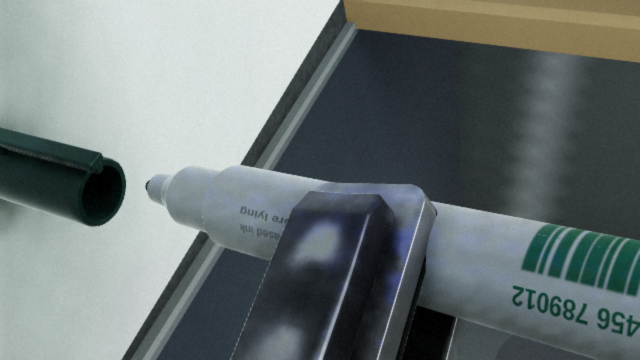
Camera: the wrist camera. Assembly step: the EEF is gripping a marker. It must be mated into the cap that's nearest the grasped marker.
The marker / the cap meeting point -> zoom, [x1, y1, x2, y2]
[40, 80, 260, 300]
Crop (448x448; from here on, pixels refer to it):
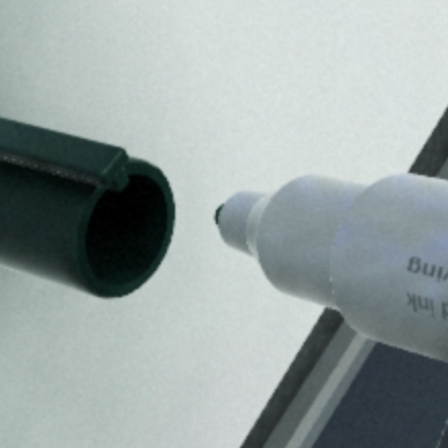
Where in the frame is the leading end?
(221, 215)
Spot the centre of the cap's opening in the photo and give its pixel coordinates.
(127, 229)
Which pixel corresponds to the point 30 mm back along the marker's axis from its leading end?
(395, 257)
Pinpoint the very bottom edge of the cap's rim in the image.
(110, 285)
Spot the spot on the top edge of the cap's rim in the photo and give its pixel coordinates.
(143, 174)
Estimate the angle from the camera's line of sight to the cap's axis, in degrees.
50°
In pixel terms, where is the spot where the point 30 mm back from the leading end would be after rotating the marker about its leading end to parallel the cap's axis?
(442, 272)
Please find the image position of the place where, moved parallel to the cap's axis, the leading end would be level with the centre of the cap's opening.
(135, 192)
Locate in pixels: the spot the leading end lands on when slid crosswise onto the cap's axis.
(213, 253)
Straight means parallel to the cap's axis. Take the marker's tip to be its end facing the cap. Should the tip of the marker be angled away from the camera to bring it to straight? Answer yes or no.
no
